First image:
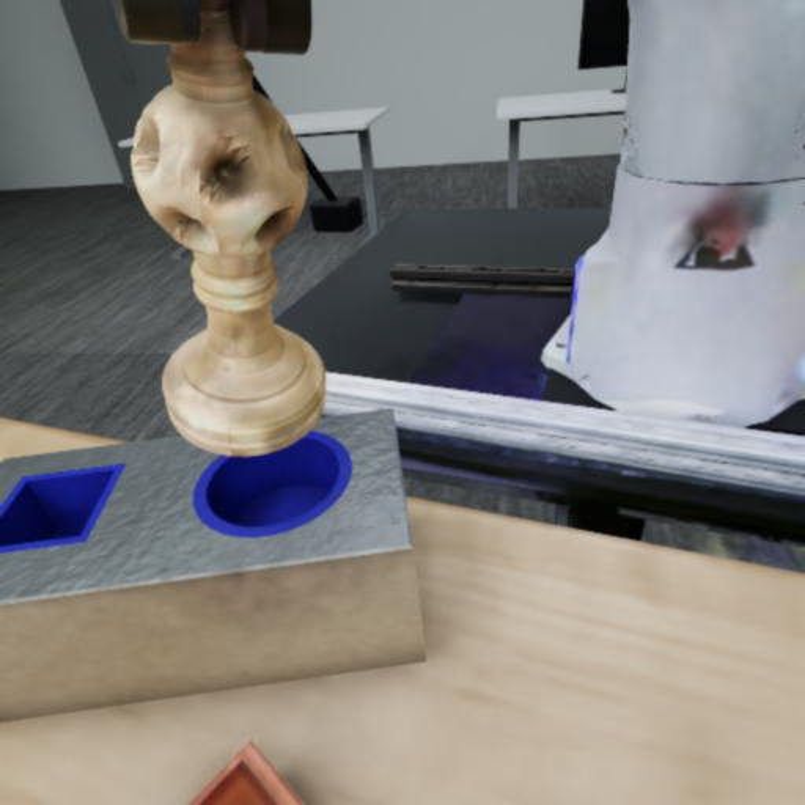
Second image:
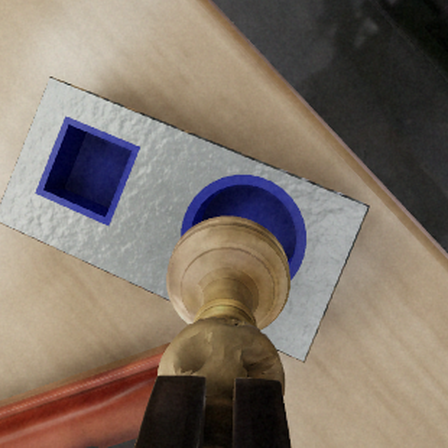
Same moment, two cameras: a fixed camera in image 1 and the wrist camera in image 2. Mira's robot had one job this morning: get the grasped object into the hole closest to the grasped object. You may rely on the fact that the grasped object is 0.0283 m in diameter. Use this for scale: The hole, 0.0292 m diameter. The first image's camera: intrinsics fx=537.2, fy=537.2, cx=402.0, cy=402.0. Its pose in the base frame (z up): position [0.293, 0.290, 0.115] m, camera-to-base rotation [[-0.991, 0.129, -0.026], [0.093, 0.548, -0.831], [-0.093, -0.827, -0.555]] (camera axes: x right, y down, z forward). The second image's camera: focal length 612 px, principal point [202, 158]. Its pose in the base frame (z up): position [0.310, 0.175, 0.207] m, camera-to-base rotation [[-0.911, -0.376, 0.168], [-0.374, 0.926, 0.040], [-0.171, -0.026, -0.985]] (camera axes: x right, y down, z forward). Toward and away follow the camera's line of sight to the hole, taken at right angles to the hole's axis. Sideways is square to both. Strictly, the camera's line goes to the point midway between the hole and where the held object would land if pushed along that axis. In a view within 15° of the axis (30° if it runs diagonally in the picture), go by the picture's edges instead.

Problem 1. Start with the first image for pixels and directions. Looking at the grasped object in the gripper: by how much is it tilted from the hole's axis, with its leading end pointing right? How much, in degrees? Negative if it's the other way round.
-7

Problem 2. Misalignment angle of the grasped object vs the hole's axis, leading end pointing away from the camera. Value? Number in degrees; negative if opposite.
16

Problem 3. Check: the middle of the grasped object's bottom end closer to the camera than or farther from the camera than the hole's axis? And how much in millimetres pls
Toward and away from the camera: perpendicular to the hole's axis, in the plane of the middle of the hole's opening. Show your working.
Leading end at [249, 399], hole at [273, 477]
Gap along the axis ≈ 23.9 mm
Pushed straight in, it lands at [277, 492]
Its miss has a component of 16.0 px closer to the camera
Scale that way ≈ 2.94 px/mm
Offset = 16.0 / 2.94 = 5.4 mm
Answer: Closer, 5.4 mm
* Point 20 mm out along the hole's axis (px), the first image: [251, 402]
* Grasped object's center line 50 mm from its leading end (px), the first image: [221, 116]
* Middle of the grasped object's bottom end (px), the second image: [228, 270]
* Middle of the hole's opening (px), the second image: [242, 237]
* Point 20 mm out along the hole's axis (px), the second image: [233, 245]
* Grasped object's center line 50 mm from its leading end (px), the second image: [221, 410]
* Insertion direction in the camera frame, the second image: [0.17, 0.03, 0.98]
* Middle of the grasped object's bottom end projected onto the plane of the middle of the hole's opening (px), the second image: [239, 257]
